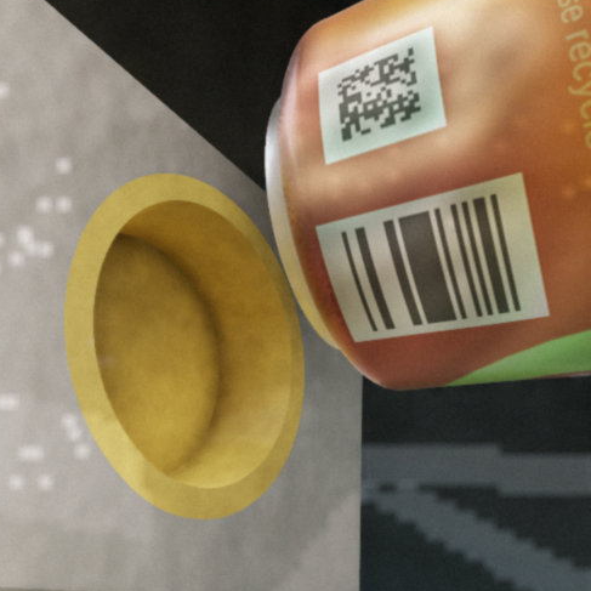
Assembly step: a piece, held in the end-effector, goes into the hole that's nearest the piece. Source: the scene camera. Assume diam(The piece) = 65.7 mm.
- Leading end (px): [322, 223]
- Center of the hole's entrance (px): [210, 339]
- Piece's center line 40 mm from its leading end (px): [570, 158]
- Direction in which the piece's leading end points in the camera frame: [-0.83, 0.15, 0.54]
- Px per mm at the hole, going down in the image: 4.3
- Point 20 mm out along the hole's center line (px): [281, 324]
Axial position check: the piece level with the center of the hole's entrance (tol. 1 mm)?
No
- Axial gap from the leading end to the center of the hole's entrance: 34.7 mm
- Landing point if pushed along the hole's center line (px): [192, 267]
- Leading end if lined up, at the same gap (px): [344, 311]
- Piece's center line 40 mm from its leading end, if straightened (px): [565, 142]
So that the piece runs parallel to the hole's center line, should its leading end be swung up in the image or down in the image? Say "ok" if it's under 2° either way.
Down
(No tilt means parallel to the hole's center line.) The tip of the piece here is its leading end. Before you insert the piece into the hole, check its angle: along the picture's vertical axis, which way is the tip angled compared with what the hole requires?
Up
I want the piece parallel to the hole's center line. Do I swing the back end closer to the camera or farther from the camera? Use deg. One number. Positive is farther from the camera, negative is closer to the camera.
-8
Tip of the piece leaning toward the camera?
Yes
